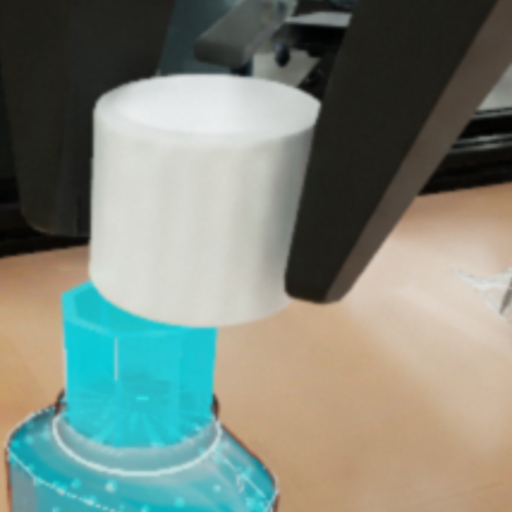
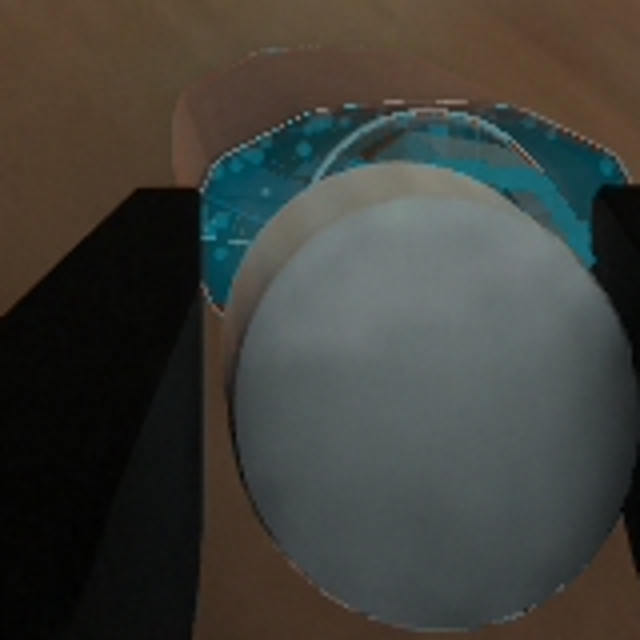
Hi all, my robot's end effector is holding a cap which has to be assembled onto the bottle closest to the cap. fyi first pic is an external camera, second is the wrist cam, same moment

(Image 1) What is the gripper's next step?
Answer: Tilt the cap's tail end 5° further from the camera, pivoting on its leading end. Shift the cap 0.6 cm to the left. Then guide it straight on.
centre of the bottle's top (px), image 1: [137, 303]
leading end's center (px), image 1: [194, 273]
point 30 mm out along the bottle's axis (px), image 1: [142, 9]
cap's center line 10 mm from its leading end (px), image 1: [201, 185]
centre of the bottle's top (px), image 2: [475, 290]
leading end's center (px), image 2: [401, 349]
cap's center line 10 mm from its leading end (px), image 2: [419, 379]
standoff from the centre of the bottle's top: 0.4 cm
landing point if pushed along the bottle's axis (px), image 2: [392, 335]
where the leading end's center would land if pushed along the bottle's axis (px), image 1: [193, 304]
